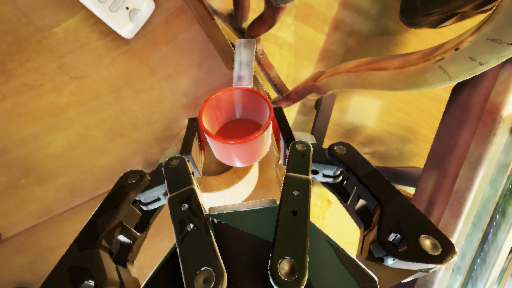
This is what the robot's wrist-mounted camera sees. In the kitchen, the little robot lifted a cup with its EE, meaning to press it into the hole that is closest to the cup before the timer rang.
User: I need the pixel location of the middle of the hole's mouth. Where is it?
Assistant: (213, 150)
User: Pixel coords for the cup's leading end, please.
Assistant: (241, 140)
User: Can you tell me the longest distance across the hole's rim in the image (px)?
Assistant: 59 px
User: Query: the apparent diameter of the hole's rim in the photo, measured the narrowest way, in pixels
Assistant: 47 px
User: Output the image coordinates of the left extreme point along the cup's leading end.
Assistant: (211, 148)
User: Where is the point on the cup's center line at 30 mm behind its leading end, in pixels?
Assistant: (236, 116)
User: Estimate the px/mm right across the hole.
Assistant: 1.2
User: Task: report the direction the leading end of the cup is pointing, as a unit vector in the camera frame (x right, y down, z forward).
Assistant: [0.04, 0.56, 0.83]
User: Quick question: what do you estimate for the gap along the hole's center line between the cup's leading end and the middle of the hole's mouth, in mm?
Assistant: 11 mm
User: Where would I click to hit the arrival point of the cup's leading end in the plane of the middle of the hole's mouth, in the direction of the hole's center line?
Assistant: (242, 147)
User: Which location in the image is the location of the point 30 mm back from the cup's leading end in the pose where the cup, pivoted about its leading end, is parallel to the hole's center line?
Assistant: (237, 115)
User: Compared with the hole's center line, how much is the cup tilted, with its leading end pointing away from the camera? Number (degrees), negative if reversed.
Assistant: 0
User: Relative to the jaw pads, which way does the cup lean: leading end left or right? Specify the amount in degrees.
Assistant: 0 degrees
